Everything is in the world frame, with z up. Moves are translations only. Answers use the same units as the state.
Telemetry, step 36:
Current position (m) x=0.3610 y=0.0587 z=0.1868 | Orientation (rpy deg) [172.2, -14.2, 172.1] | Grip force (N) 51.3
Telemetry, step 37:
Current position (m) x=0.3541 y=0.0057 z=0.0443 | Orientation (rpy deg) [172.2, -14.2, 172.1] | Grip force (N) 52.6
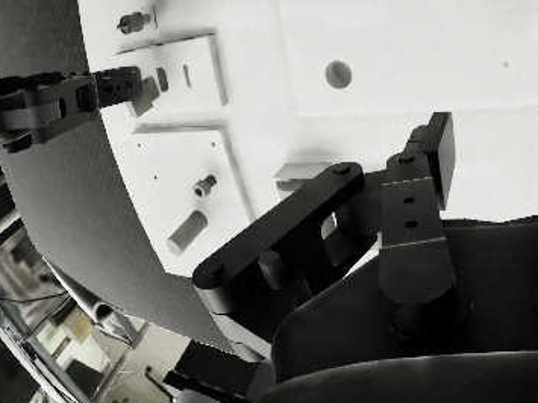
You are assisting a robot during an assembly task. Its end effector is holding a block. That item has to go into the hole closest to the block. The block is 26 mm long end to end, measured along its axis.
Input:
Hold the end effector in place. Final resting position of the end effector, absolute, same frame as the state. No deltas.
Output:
x=0.3541 y=0.0057 z=0.0443
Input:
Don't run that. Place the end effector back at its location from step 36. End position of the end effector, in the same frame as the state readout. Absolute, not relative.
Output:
x=0.3610 y=0.0587 z=0.1868
